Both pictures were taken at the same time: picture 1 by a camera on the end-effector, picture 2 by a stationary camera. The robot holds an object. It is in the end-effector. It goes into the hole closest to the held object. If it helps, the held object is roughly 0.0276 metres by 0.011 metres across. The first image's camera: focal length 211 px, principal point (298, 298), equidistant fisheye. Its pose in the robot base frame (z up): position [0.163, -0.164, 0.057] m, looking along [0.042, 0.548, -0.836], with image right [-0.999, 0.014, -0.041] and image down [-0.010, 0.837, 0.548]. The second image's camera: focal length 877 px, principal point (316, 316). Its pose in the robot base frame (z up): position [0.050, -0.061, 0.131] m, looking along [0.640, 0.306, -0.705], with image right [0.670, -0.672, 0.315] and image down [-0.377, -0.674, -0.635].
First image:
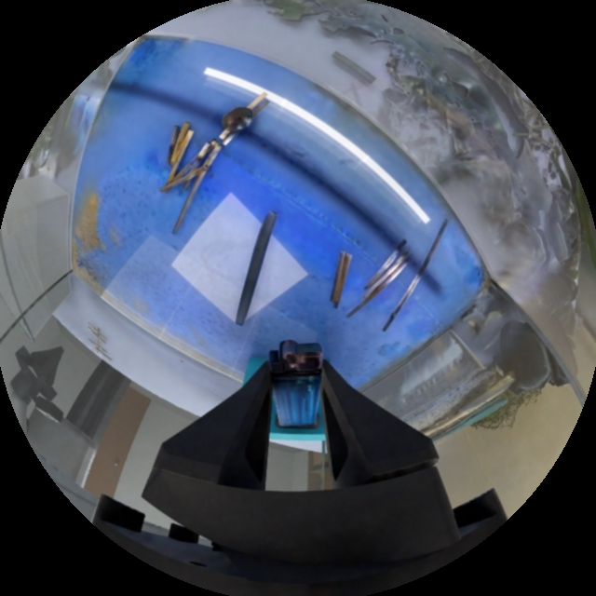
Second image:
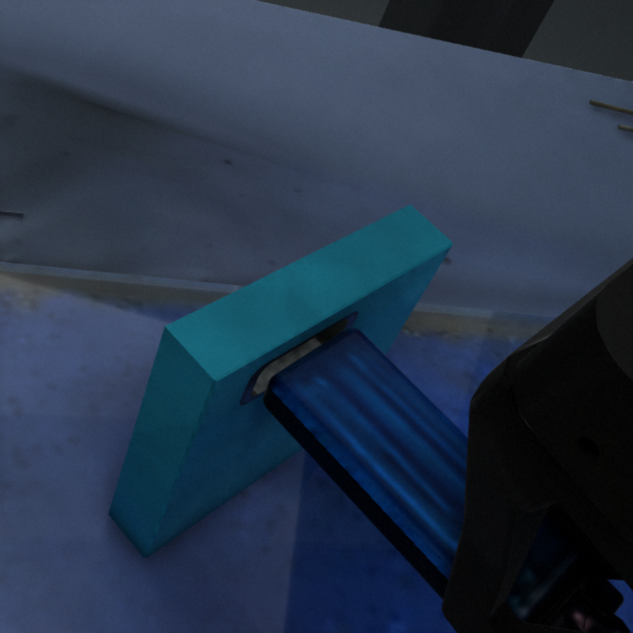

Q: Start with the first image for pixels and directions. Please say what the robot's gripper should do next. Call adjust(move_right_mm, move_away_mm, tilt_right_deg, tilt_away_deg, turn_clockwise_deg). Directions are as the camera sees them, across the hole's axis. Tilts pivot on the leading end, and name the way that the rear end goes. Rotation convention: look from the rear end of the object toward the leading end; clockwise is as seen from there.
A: adjust(0.3, 0.3, 0, 0, 5)
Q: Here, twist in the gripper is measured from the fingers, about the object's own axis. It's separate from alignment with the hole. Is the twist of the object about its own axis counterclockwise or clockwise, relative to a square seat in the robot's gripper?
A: counterclockwise
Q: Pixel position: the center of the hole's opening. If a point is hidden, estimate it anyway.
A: (297, 420)
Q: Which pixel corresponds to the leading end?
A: (297, 420)
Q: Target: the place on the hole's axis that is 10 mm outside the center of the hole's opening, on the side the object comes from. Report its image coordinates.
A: (297, 415)
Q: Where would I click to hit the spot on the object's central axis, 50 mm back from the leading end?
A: (296, 387)
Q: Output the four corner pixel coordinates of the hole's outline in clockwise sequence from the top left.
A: (279, 413), (315, 414), (315, 427), (278, 426)
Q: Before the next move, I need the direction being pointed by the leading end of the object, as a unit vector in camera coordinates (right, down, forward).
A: [0.01, 0.83, 0.55]
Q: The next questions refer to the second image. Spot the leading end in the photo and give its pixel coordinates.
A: (306, 359)
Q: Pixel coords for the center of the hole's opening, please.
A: (301, 357)
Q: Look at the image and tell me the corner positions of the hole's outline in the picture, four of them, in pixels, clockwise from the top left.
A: (262, 368), (352, 315), (334, 347), (247, 400)
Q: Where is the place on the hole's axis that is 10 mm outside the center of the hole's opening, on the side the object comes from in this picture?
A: (331, 388)
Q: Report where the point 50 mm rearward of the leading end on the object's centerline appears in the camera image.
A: (470, 530)
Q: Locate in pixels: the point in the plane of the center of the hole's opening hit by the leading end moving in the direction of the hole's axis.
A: (302, 355)
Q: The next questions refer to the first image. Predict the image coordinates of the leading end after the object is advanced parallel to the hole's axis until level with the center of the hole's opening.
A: (297, 420)
